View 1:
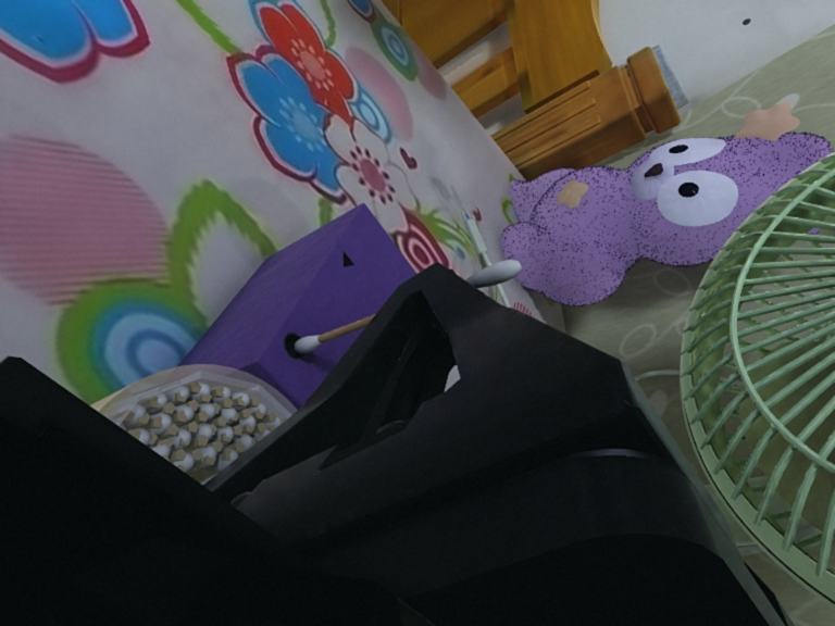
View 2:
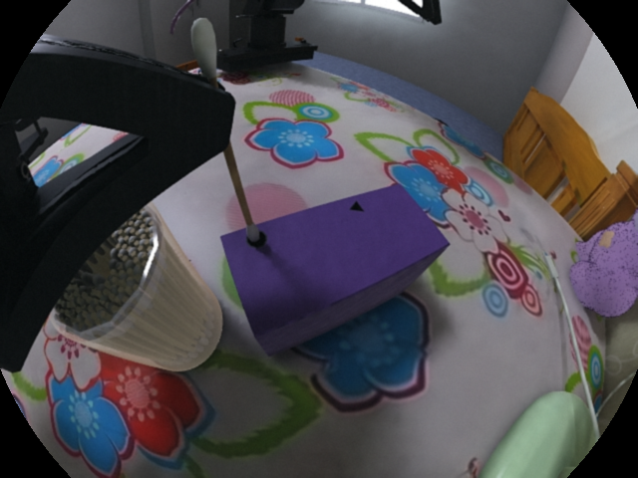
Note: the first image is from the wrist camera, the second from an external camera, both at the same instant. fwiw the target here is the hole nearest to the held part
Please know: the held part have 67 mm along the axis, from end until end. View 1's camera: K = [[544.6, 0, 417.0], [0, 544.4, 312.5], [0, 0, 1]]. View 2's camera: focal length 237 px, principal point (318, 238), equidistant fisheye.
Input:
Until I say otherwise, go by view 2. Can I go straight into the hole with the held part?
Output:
No. Tilt the held part's rear end 5 deg right, pivoting on its leading end. Then guide it straight in.
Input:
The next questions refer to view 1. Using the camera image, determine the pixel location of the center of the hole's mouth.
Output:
(294, 346)
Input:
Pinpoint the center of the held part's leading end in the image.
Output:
(296, 348)
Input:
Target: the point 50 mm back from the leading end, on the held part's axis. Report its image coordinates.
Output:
(449, 292)
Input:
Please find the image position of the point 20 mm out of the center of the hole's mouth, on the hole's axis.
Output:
(350, 322)
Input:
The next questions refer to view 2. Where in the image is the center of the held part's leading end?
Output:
(255, 239)
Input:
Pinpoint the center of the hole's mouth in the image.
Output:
(256, 238)
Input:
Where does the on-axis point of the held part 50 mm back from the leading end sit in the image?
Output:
(214, 99)
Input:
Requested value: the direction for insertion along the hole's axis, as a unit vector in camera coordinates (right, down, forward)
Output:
[-0.12, 0.56, 0.82]
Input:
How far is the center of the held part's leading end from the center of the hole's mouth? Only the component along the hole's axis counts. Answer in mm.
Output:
0.5 mm
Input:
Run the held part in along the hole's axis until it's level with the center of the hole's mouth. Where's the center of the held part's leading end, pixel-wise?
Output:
(255, 240)
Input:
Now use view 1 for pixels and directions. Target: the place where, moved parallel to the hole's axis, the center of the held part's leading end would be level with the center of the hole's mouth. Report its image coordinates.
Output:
(295, 348)
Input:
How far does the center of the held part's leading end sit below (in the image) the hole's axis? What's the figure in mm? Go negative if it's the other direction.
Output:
0.7
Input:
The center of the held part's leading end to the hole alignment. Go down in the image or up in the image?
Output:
Up
